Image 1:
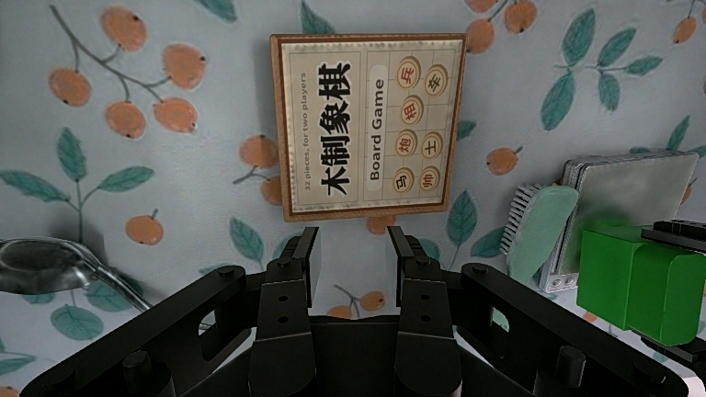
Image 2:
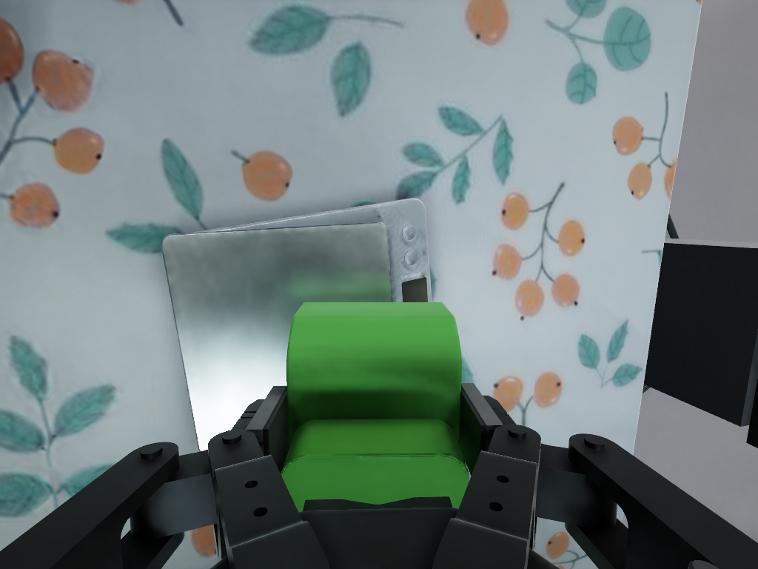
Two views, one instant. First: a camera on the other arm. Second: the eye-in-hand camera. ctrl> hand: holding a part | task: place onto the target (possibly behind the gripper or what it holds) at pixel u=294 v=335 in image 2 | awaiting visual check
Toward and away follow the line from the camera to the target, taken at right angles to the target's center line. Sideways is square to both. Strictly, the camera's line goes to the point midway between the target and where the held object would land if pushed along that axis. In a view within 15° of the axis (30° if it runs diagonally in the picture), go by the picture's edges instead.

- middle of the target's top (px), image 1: (626, 217)
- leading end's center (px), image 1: (613, 264)
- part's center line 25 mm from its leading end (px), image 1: (647, 276)
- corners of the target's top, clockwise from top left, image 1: (584, 165), (702, 151), (661, 259), (557, 277)
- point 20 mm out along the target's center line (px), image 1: (651, 229)
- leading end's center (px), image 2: (373, 369)
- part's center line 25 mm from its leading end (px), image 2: (374, 394)
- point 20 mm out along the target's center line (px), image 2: (297, 349)
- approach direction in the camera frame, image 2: [-0.27, -0.16, 0.95]
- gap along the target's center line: 14.5 mm
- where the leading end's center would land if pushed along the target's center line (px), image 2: (365, 358)
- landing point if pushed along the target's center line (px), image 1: (598, 254)
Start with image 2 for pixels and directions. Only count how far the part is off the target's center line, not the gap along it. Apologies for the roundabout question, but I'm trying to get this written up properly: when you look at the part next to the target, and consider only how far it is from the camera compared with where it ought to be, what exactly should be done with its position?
Move it closer to the camera
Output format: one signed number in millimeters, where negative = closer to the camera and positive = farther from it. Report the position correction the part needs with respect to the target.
-26.6
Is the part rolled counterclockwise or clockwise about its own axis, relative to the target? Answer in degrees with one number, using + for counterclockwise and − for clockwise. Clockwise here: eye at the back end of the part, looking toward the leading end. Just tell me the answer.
-5
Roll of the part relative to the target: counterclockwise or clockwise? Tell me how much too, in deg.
5° clockwise
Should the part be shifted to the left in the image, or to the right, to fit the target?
It should be shifted to the left.
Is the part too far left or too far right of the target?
right
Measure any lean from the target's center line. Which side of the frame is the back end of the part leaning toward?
Left
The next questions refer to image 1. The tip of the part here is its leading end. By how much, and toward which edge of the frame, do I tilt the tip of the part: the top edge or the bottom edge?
12° toward the top edge
